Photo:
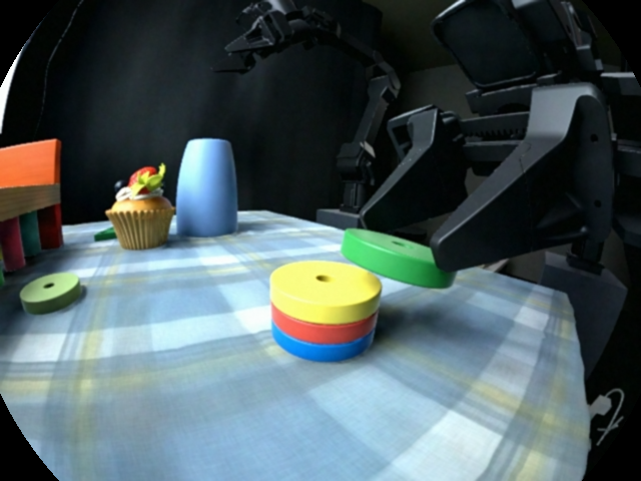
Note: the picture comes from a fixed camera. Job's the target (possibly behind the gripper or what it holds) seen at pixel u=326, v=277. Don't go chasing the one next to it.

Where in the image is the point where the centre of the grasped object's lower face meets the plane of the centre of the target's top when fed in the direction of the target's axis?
(393, 287)
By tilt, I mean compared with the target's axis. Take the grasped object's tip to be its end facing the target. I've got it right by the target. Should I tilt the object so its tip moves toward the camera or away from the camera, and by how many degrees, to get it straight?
Tip away from the camera, 4°
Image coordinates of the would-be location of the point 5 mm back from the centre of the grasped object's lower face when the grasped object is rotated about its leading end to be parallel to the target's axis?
(399, 252)
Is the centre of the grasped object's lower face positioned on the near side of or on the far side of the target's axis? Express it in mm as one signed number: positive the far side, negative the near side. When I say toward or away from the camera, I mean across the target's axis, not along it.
-2.1
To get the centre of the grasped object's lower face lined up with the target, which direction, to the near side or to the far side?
far side
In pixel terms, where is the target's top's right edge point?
(382, 284)
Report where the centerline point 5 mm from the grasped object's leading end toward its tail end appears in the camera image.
(401, 252)
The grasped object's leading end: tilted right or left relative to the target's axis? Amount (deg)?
left, 9°
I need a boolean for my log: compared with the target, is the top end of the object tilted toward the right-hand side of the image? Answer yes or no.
yes
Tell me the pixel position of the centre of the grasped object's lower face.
(397, 265)
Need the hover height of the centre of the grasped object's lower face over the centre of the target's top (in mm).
8.8 mm
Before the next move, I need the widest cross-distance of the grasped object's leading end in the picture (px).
117 px
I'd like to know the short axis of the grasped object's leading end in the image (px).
25 px
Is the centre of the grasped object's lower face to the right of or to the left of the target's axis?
right
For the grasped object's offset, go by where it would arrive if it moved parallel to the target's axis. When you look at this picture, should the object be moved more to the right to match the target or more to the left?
left
